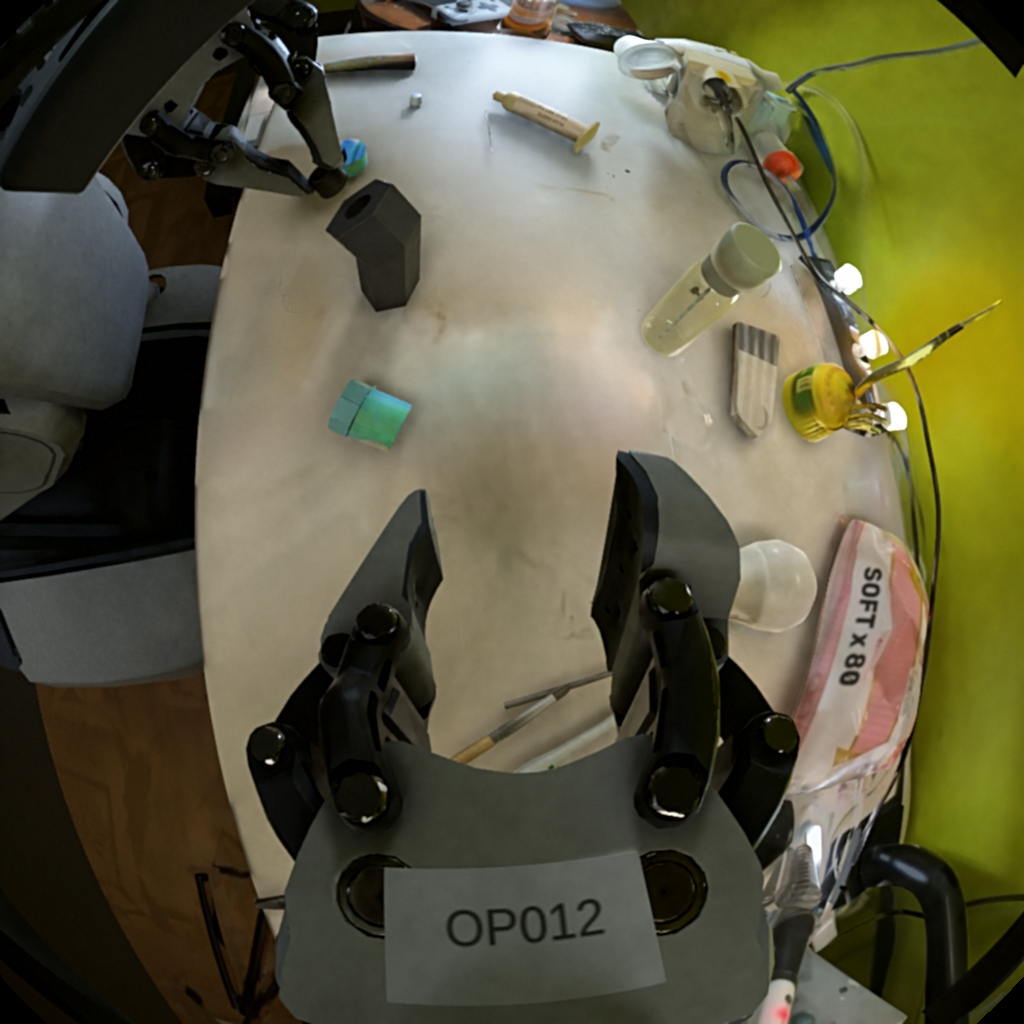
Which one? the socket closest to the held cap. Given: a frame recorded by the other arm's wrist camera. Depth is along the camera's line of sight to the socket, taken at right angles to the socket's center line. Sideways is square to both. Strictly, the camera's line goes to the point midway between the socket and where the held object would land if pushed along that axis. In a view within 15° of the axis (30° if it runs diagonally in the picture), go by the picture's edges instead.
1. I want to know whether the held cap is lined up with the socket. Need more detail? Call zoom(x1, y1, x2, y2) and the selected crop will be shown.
zoom(300, 140, 400, 240)
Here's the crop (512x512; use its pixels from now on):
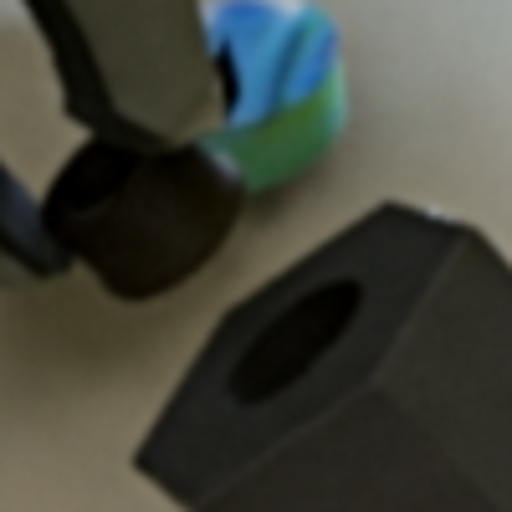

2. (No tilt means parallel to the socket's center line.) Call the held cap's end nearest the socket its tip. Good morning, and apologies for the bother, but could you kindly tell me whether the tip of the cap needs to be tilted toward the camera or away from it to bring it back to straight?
Toward

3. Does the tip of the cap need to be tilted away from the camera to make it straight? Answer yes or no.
no

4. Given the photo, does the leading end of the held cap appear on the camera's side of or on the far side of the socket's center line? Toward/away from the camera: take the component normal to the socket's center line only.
Camera's side

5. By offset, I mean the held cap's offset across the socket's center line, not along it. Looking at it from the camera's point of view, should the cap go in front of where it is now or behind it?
behind

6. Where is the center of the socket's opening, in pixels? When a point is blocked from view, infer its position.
x=292, y=342

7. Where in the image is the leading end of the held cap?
x=178, y=234

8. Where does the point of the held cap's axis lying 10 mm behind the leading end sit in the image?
x=110, y=175

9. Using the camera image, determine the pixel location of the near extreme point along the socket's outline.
x=315, y=364

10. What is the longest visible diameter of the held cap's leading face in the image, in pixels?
181 px

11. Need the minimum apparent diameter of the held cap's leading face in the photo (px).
84 px

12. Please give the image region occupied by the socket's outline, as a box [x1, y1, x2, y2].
[224, 279, 362, 408]

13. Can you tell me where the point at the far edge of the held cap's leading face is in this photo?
x=148, y=206

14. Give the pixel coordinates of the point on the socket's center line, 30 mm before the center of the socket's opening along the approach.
x=85, y=145

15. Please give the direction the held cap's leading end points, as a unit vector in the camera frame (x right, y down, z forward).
[0.35, 0.07, 0.93]

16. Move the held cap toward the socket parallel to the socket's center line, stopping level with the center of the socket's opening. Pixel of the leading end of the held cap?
x=300, y=351

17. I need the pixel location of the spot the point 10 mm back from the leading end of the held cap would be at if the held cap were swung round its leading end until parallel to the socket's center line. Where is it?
x=107, y=167
